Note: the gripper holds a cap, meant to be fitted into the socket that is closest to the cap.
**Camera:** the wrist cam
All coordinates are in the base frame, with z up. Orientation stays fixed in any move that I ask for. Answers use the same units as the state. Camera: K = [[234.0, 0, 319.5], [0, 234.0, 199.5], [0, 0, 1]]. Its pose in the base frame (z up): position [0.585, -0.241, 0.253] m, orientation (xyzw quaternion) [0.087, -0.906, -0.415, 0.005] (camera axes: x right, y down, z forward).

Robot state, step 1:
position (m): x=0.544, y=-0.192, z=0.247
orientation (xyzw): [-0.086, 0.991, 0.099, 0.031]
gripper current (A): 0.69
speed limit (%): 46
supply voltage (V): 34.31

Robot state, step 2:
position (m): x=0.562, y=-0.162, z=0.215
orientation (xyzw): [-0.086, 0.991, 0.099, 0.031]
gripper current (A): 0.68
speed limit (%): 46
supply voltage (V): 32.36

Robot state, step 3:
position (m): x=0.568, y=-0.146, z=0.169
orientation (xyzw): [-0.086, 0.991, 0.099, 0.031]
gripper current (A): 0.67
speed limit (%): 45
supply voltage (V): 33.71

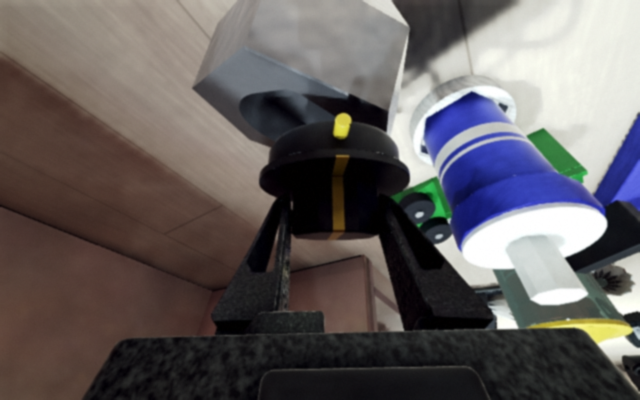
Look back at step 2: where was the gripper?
x=0.562, y=-0.162, z=0.215

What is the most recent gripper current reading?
0.67 A

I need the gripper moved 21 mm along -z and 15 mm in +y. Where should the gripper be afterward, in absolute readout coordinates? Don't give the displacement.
x=0.568, y=-0.131, z=0.148
